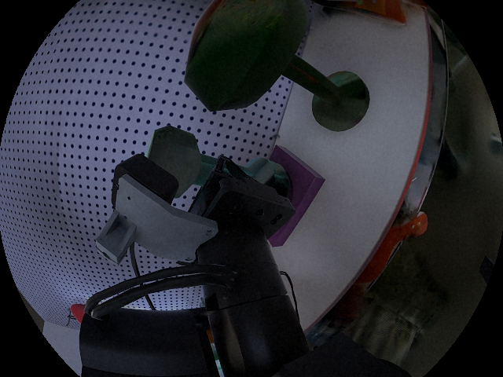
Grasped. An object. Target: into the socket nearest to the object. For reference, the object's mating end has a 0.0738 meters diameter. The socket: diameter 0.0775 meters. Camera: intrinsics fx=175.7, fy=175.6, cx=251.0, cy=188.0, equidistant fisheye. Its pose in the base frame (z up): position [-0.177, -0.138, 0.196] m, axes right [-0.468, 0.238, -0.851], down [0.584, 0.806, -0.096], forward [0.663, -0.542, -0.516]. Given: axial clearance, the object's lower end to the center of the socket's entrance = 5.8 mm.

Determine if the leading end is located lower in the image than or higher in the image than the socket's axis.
Higher
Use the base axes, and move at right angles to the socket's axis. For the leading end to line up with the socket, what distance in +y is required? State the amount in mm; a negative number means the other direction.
+4.7
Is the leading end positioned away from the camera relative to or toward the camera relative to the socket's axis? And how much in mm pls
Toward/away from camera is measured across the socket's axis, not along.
Hard to tell from this view: probably between 9.0 mm toward and 2.0 mm away. A closer look or another angle would help.
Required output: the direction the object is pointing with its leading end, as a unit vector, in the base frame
[0.17, -0.03, -0.98]
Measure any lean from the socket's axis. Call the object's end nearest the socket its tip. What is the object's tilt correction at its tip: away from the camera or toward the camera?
The tip needs 9° toward the camera.
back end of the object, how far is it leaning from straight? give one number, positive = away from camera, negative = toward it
-9°
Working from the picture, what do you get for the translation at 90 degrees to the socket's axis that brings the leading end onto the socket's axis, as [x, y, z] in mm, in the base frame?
[4.3, 4.7, 0.0]
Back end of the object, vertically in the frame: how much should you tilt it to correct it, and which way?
5°, down
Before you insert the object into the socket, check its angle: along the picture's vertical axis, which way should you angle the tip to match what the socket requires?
Up
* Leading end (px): (273, 188)
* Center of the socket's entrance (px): (275, 192)
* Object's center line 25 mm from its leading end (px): (261, 185)
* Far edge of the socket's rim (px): (261, 190)
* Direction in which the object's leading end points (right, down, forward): [0.75, 0.17, 0.64]
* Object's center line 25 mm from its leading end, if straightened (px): (260, 186)
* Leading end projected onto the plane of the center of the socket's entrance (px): (276, 188)
